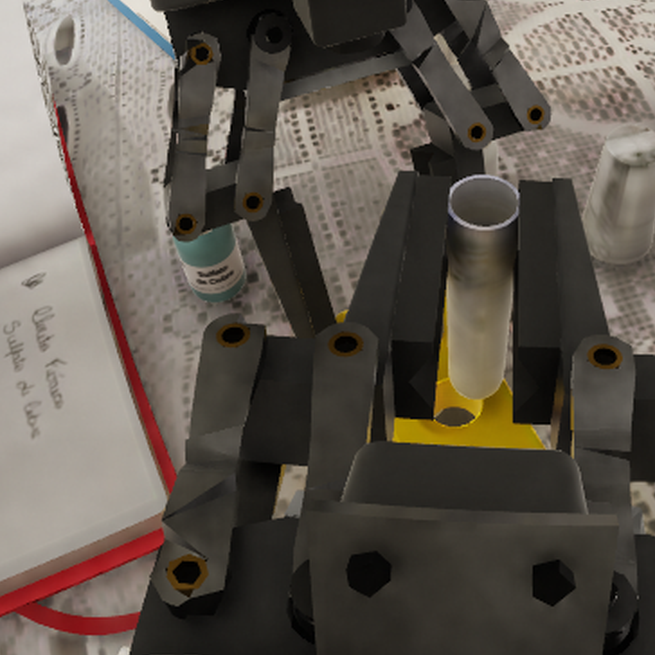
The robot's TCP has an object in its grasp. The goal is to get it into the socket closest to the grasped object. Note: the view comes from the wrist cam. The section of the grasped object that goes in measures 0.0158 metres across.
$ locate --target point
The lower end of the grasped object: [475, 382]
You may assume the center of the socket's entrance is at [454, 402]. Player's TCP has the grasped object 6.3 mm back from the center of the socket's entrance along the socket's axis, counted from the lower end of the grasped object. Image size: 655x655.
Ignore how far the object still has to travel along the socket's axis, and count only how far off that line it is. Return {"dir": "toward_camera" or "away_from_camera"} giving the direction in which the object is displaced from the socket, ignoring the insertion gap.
{"dir": "away_from_camera"}

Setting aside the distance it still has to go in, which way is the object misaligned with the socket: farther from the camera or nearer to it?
Farther

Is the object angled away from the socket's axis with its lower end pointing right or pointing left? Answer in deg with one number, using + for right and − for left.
0

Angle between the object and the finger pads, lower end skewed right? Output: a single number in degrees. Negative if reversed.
0

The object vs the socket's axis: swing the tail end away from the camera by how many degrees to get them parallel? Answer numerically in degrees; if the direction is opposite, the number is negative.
-1

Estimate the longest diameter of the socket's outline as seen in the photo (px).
54

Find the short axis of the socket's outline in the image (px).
47

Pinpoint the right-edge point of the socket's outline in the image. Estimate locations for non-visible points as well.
[481, 402]

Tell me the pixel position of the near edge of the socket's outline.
[453, 426]

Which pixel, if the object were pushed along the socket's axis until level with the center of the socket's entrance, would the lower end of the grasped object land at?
[475, 393]

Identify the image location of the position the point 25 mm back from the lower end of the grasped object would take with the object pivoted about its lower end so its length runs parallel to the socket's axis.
[477, 335]
